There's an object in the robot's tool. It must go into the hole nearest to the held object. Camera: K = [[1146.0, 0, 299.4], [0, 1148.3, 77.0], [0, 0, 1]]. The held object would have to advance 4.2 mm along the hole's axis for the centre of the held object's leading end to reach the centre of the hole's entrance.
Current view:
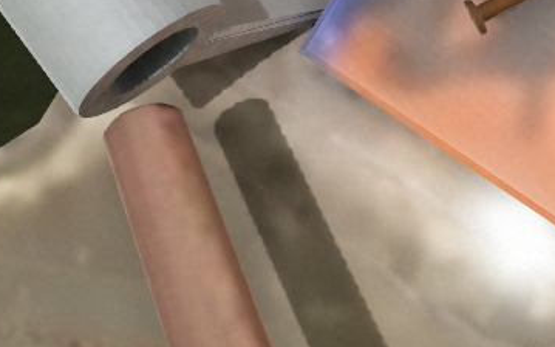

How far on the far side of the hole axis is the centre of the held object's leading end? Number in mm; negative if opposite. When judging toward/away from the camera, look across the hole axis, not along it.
1.8

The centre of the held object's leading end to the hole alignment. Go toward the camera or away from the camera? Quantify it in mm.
1.8 mm toward

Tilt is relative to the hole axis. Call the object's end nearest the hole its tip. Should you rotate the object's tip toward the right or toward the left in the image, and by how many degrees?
Toward the left, 15.5°

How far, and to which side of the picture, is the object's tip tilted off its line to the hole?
15.5° to the right

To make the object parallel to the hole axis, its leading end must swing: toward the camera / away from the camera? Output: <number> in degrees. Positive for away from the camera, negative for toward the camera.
-14.1

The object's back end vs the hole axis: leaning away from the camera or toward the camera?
toward

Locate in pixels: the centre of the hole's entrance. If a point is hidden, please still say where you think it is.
(154, 61)

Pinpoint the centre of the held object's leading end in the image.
(140, 119)

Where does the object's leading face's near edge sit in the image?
(131, 103)

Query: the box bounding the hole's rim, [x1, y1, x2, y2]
[108, 26, 198, 96]

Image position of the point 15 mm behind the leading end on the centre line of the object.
(180, 234)

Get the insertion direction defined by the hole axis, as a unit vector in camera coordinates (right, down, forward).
[-0.61, -0.78, 0.14]

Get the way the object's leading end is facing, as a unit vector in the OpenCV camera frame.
[-0.36, -0.85, 0.40]

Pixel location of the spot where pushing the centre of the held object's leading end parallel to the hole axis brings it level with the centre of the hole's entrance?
(119, 91)

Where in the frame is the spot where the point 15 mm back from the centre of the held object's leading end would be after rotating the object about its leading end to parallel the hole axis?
(216, 221)
